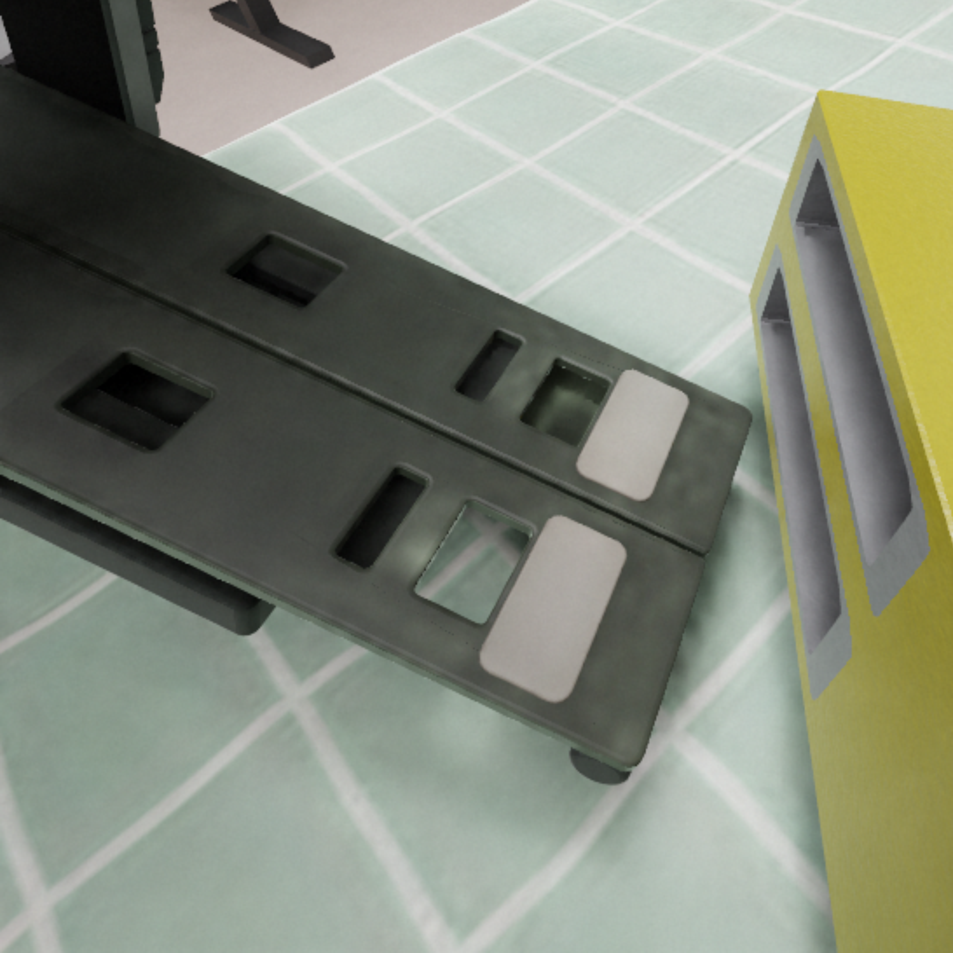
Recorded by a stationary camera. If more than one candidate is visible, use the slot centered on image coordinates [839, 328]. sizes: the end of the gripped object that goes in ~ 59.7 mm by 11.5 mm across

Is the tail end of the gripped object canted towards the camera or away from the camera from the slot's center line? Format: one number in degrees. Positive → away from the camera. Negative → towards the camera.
7

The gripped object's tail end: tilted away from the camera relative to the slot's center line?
Yes

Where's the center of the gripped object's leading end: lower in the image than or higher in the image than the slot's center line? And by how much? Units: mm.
Lower, 35.1 mm

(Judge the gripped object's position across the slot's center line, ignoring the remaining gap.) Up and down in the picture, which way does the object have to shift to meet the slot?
Up

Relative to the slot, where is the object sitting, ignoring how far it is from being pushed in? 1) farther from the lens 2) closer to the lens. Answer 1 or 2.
1

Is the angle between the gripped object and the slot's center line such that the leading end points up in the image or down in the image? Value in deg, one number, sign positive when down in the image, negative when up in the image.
19
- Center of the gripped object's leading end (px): (698, 572)
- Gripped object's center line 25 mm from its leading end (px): (544, 500)
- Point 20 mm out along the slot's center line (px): (692, 311)
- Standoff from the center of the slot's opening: 12.4 mm
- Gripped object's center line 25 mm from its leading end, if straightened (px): (526, 560)
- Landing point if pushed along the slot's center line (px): (780, 578)
